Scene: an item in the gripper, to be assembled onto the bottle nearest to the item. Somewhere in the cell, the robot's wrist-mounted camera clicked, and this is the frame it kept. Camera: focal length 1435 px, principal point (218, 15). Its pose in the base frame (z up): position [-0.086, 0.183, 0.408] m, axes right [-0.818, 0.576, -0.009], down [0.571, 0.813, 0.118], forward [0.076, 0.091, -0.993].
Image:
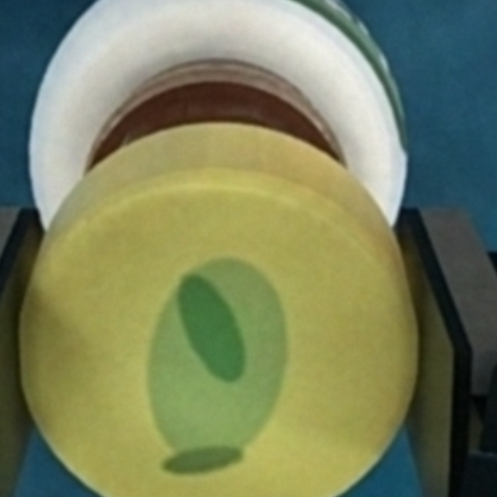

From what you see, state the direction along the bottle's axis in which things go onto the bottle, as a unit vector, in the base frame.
[0.00, 0.00, -1.00]
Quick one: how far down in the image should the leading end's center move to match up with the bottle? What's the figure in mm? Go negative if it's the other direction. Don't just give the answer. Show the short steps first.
Leading end at (220, 290), bottle at (214, 235)
Gap along the axis ≈ 38.3 mm
Pushed straight on, it lands at (222, 202)
Its miss has a component of 32.4 px up in the image
Scale that way ≈ 7.25 px/mm
Offset = 32.4 / 7.25 = 4.5 mm
Answer: 4.5
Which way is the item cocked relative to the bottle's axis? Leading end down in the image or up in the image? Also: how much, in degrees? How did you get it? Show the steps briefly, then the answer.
Leading end at (220, 290)
10 mm back along its center line: (218, 336)
If it were straight, that would be at (219, 321)
The difference has a component of 15.8 px down in the image
At about 9.56 px/mm, that's 15.8 / 9.56 = 1.7 mm
Its tail end leans asin(1.7 / 10) = 10° that way, so its leading end points up in the image
Answer: up, 10°
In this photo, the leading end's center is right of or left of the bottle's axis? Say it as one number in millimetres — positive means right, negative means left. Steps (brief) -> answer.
Leading end at (220, 290), bottle at (214, 235)
Gap along the axis ≈ 38.3 mm
Pushed straight on, it lands at (222, 202)
Its miss has a component of 7.9 px right
Scale that way ≈ 7.43 px/mm
Offset = 7.9 / 7.43 = 1.1 mm
Answer: 1.1
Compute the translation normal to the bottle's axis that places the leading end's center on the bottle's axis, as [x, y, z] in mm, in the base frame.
[3.4, 3.0, 0.0]
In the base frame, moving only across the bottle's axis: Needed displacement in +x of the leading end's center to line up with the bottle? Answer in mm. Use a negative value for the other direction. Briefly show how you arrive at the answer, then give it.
Move right ≈ -1.1 mm, along [-0.82, 0.58, 0.00]
Move down in the image ≈ 4.5 mm, along [0.58, 0.82, 0.00]
x: -1.1 × -0.82 + 4.5 × 0.58 = 3.5 mm
Answer: 3.5
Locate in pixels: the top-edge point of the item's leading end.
(219, 118)
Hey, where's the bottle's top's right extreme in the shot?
(340, 235)
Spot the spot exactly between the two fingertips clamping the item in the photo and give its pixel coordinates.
(218, 312)
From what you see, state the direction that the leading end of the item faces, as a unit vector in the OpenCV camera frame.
[0.02, -0.28, 0.96]
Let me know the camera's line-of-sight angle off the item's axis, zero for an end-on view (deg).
27°
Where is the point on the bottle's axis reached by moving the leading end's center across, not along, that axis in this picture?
(210, 330)
